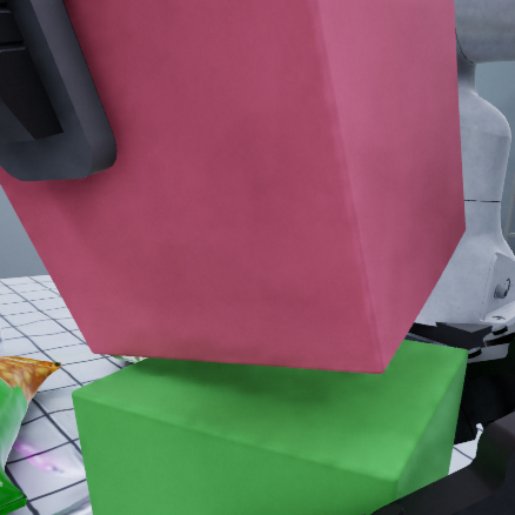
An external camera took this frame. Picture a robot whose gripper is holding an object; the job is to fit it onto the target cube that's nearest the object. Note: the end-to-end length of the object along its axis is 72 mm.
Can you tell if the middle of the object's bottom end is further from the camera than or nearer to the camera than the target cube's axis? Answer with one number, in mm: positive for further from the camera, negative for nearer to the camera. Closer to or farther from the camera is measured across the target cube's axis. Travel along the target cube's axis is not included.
10.5

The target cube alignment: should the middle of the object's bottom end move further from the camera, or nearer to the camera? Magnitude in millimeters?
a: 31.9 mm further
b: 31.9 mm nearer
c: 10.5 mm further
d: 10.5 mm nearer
d

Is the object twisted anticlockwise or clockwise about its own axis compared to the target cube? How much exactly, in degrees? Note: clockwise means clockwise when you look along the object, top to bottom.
2.0° clockwise

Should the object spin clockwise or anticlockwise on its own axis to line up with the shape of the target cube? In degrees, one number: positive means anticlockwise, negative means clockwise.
2.0

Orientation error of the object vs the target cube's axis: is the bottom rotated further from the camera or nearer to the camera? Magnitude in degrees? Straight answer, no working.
9.4° further

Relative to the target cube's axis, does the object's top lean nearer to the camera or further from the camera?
Nearer

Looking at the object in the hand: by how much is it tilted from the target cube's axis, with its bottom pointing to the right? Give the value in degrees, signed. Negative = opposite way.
15.1

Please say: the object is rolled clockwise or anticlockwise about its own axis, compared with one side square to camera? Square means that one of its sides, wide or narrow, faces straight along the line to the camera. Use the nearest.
Clockwise

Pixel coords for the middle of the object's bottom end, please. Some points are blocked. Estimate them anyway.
x=298, y=288

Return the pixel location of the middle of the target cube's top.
x=303, y=364

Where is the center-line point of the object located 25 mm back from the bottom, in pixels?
x=270, y=184

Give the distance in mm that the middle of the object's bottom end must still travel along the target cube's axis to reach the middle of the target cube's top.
16.4 mm

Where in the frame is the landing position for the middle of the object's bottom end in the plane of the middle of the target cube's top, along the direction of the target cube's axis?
x=297, y=349
